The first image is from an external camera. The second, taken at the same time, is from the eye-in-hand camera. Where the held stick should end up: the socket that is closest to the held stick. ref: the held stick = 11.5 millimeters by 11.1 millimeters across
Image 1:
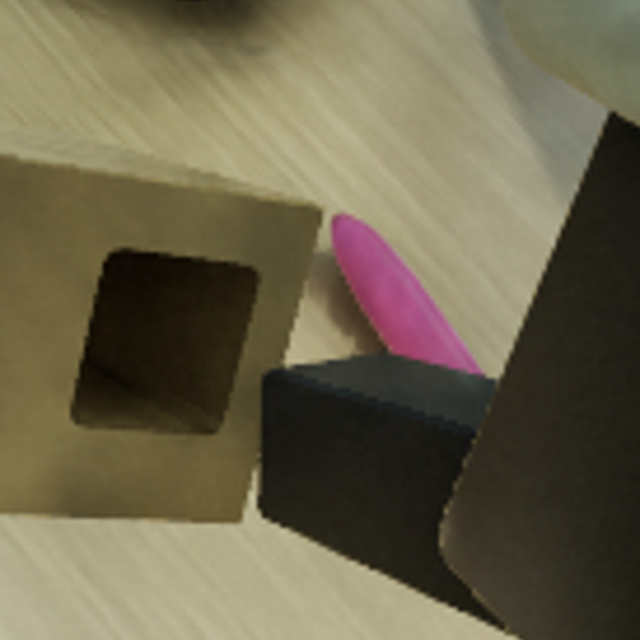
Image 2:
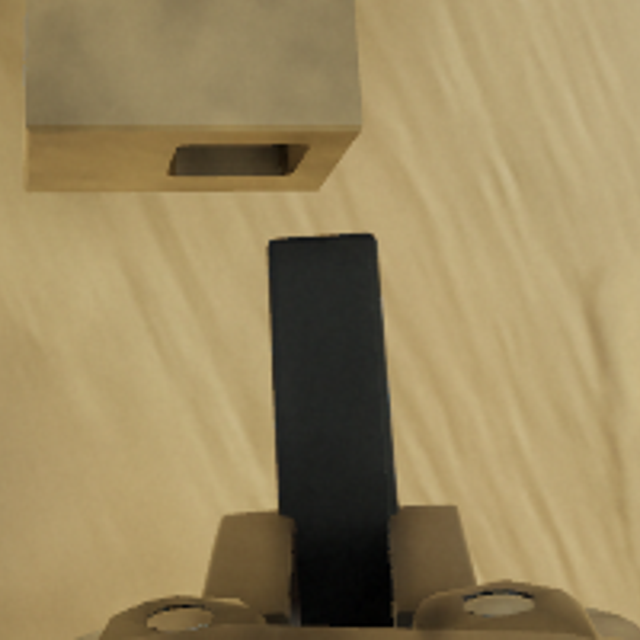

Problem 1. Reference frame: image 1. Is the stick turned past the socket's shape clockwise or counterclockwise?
counterclockwise

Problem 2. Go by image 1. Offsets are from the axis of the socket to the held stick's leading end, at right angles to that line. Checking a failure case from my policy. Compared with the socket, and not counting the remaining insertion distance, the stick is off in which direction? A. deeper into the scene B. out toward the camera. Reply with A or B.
A

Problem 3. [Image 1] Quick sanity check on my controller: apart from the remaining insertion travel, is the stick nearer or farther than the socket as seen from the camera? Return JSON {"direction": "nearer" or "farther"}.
{"direction": "farther"}

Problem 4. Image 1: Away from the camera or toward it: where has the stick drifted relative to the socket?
Away from it

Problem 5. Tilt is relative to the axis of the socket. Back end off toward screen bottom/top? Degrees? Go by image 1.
Toward screen top, 5°

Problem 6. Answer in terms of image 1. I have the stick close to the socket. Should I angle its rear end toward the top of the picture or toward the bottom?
Bottom

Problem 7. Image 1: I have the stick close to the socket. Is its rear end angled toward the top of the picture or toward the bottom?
Top
